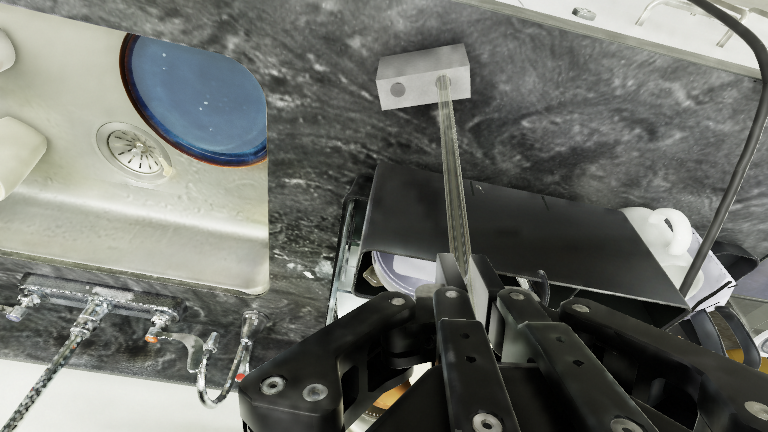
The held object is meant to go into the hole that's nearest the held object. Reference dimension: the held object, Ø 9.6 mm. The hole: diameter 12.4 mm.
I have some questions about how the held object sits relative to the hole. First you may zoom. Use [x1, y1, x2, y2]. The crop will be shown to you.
[390, 40, 490, 140]
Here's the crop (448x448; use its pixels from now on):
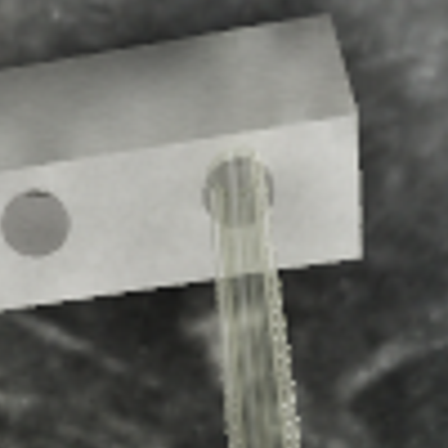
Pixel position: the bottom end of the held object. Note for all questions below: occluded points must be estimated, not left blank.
(235, 171)
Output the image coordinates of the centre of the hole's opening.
(238, 193)
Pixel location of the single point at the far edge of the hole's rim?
(243, 226)
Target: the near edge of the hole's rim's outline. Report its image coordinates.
(234, 158)
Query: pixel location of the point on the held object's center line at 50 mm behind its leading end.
(252, 335)
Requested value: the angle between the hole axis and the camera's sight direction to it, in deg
24 degrees
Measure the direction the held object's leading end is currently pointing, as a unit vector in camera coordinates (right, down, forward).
[0.06, -0.74, 0.67]
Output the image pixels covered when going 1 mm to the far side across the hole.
5.6
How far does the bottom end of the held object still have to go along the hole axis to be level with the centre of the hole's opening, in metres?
0.002 m
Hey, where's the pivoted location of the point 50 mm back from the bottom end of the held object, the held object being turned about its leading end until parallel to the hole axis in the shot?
(253, 309)
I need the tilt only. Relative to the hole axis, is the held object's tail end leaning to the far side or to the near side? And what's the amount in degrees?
far side, 5 degrees
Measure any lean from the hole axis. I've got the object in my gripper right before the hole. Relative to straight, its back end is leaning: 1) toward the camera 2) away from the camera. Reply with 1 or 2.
2
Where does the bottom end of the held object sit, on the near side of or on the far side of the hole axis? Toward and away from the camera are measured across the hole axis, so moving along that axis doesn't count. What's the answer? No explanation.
near side
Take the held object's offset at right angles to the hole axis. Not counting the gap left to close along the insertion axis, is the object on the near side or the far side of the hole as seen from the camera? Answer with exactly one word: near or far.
near
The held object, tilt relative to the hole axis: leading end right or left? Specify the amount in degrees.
right, 1 degree
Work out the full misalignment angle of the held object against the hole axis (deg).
5 degrees
